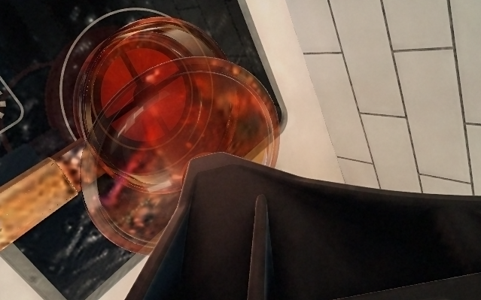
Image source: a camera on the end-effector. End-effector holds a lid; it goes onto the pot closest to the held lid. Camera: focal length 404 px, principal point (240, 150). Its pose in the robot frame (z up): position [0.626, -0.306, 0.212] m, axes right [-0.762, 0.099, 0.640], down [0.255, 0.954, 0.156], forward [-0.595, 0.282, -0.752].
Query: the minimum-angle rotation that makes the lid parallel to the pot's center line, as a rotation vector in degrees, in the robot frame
[12, -9, 0]
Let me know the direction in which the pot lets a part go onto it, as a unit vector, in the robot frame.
[0.00, 0.00, -1.00]
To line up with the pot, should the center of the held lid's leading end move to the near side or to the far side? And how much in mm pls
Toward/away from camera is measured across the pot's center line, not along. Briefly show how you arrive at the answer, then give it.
Leading end at (191, 162), pot at (169, 108)
Gap along the axis ≈ 48.8 mm
Pushed straight on, it lands at (135, 144)
Its miss has a component of 24.5 px to the near side
Scale that way ≈ 1.82 px/mm
Offset = 24.5 / 1.82 = 13.5 mm
Answer: far side, 13.5 mm
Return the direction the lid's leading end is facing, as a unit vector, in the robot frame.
[-0.15, -0.21, -0.97]
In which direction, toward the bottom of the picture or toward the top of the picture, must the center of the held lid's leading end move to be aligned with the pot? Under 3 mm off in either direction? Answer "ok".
up
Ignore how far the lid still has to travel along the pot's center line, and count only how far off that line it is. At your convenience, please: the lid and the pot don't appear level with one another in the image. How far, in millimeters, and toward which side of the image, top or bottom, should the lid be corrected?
Toward the top, 21.2 mm
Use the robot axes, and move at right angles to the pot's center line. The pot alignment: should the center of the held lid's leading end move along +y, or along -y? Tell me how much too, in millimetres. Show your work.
Move toward the bottom of the picture ≈ -21.2 mm, along [0.42, 0.91, 0.00]
Move to the far side ≈ 13.4 mm, along [-0.91, 0.42, 0.00]
y: -21.2 × 0.91 + 13.4 × 0.42 = -13.7 mm
Answer: -y, 13.7 mm
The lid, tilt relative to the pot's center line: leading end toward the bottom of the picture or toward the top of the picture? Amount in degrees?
up, 15°
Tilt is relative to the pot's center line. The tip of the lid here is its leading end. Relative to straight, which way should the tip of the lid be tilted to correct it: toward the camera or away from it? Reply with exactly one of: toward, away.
toward
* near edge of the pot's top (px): (86, 85)
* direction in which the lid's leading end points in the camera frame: [-0.52, -0.39, 0.76]
